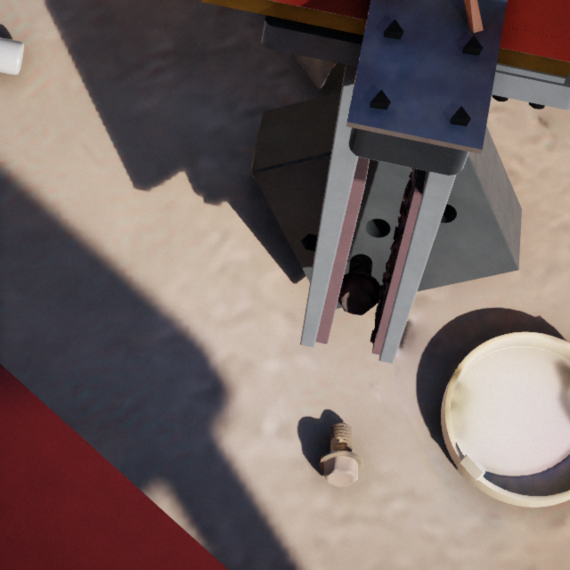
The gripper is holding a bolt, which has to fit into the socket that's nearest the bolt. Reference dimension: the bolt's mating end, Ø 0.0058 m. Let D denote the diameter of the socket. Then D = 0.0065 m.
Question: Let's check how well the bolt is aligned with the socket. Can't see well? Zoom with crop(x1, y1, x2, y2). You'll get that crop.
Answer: crop(310, 190, 450, 330)
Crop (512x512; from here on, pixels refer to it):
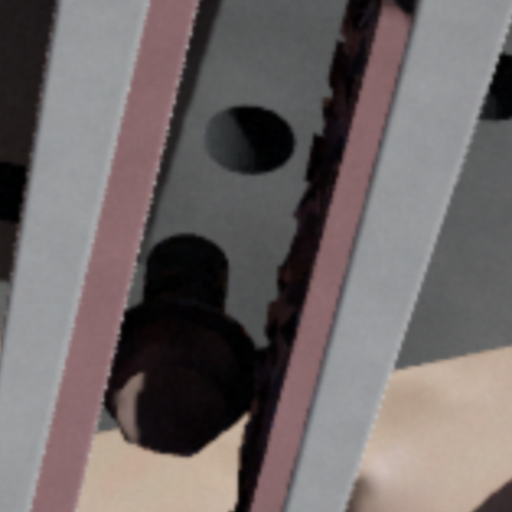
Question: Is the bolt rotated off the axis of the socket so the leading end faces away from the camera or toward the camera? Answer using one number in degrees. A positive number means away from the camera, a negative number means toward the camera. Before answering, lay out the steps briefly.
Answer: Leading end at (188,264)
10 mm back along its center line: (179,343)
If it were straight, that would be at (175,362)
The difference has a component of 17.9 px toward the camera
At about 10.51 px/mm, that's 17.9 / 10.51 = 1.7 mm
Its tail end leans asin(1.7 / 10) = 10° that way, so its leading end points away from the camera
Answer: 10
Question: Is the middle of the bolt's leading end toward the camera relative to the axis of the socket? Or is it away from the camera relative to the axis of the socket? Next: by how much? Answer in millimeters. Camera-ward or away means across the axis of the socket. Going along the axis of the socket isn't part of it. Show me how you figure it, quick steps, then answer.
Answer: Leading end at (188,264), socket at (249,140)
Gap along the axis ≈ 10.2 mm
Pushed straight in, it lands at (200,166)
Its miss has a component of 32.1 px away from the camera
Scale that way ≈ 10.5 px/mm
Offset = 32.1 / 10.5 = 3.1 mm
Answer: Away, 3.1 mm
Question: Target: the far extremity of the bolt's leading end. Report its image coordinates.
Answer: (183,298)
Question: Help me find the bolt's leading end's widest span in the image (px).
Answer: 84 px
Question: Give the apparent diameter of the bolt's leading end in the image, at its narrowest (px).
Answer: 69 px
